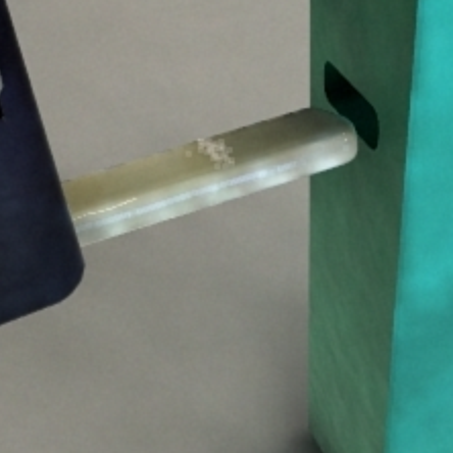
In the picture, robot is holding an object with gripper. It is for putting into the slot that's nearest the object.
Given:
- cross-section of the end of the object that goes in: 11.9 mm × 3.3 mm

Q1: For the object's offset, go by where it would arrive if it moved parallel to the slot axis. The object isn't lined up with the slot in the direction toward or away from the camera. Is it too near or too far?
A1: Too near
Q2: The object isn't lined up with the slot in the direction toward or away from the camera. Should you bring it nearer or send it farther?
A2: Farther
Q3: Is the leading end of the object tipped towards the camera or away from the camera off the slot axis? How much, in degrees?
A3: towards, 1°
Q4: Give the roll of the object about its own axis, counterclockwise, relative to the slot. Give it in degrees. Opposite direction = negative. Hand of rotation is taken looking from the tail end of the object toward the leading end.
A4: 12
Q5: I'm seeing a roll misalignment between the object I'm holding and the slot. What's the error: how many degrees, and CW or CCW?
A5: 12° CCW
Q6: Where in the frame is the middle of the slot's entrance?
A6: (350, 104)
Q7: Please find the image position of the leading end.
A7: (348, 126)
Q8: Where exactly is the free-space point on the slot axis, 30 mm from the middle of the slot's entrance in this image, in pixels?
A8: (81, 163)
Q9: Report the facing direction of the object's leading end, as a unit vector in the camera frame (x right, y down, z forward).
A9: [0.87, -0.33, 0.36]
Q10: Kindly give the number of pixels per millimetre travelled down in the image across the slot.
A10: 9.1
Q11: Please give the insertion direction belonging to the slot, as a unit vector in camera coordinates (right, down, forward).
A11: [0.89, -0.26, 0.38]
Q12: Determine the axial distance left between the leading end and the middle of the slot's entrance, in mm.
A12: 1.3 mm
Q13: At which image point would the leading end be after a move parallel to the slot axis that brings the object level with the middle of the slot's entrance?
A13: (359, 124)
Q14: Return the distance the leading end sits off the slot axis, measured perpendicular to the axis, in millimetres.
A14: 2.7 mm
